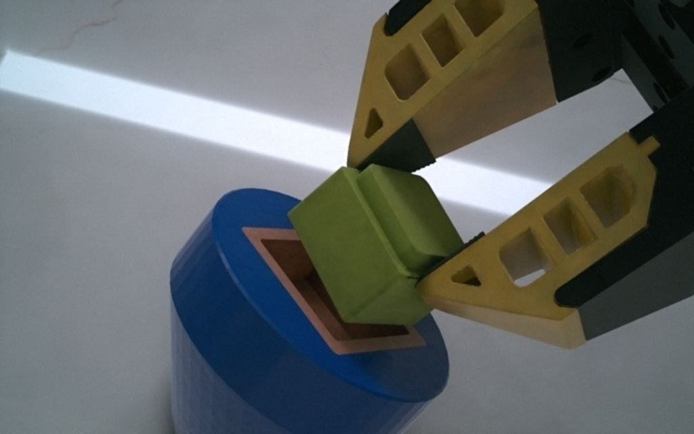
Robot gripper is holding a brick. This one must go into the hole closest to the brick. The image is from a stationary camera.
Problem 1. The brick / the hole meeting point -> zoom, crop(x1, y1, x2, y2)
crop(190, 100, 510, 420)
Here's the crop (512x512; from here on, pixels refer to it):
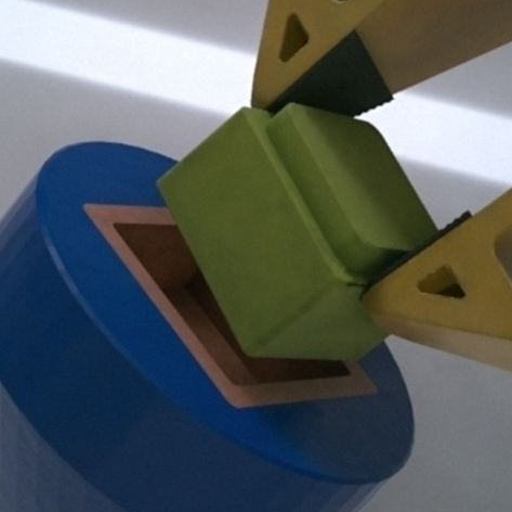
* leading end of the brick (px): [258, 273]
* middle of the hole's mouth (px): [234, 300]
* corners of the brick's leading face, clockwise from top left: [152, 180], [270, 199], [359, 361], [245, 357]
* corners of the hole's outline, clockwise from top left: [109, 222], [235, 226], [353, 375], [233, 386]
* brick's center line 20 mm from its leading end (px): [351, 197]
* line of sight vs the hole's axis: 65°
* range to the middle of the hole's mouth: 29.1 cm
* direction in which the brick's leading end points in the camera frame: [-0.70, 0.59, 0.41]
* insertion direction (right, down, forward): [-0.59, 0.71, 0.38]
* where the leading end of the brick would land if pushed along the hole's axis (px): [235, 300]
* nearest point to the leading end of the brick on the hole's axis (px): [257, 273]
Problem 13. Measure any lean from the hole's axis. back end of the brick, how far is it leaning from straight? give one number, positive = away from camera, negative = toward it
-2°
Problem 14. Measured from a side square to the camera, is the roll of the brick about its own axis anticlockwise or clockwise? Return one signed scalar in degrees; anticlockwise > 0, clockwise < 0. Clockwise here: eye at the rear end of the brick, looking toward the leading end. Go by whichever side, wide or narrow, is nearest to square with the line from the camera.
-24
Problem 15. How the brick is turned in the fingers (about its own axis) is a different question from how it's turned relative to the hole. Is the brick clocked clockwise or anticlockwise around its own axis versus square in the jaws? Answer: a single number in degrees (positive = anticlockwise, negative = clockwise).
-1
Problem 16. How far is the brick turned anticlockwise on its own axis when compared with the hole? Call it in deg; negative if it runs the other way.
-3
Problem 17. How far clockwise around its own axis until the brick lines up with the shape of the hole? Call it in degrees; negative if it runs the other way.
-3
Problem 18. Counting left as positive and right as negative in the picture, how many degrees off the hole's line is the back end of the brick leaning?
-9°
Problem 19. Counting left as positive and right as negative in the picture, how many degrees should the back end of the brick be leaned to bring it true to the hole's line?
9°
